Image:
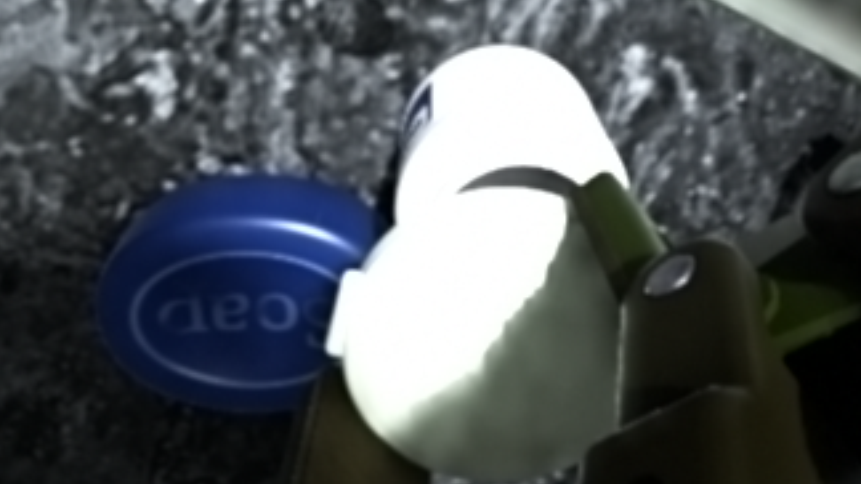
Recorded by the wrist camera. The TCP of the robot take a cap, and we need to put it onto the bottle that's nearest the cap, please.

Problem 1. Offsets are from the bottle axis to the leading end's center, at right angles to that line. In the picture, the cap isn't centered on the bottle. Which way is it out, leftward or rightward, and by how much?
Leftward, 5.7 mm

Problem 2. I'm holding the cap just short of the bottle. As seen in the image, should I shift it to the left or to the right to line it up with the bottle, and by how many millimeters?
To the right, 5.7 mm

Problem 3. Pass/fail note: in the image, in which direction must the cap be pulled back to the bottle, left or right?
Right

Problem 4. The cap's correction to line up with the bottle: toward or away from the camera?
Away

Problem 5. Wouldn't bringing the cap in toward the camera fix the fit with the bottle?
No

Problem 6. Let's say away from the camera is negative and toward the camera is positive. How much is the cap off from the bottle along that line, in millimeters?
+10.6 mm
